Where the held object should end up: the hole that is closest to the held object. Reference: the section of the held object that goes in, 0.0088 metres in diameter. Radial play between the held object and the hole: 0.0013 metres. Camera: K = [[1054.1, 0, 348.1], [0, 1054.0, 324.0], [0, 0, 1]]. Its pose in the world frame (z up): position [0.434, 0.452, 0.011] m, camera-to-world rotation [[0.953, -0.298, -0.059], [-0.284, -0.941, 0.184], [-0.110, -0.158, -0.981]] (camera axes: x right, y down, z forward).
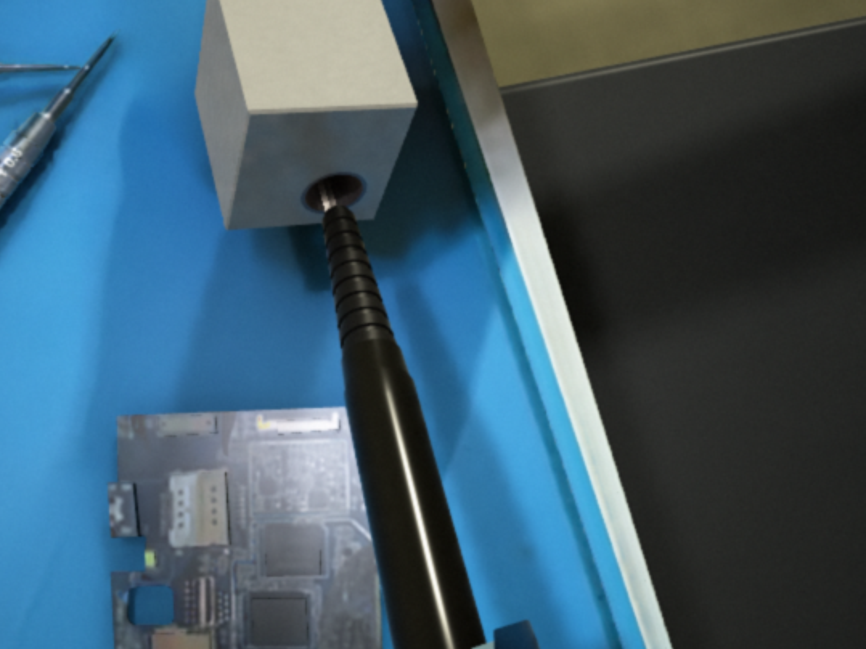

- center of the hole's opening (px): [334, 193]
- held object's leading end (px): [337, 214]
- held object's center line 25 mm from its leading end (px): [360, 310]
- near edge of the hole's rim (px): [329, 176]
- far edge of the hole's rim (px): [338, 209]
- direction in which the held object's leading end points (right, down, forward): [-0.17, -0.75, 0.64]
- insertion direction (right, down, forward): [-0.24, -0.85, 0.46]
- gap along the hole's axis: 3.1 mm
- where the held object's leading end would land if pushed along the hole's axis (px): [333, 201]
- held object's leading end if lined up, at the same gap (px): [337, 206]
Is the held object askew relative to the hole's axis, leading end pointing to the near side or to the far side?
far side
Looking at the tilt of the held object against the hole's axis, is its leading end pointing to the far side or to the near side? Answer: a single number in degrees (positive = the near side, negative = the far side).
-12
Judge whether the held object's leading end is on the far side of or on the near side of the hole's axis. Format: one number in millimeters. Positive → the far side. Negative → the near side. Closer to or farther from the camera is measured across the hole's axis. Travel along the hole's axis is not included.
+2.6
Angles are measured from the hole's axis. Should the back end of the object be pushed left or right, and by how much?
Right, 2°
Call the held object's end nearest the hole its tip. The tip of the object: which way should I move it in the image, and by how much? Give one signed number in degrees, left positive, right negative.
2°
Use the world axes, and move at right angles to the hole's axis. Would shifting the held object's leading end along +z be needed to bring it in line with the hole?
yes
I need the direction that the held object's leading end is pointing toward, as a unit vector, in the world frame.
[0.02, 0.87, -0.49]
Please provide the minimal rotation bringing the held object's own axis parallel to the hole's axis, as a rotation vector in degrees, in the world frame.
[13, 0, 1]
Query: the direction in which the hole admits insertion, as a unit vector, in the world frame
[0.00, 0.96, -0.29]
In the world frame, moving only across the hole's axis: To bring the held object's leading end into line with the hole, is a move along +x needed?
yes
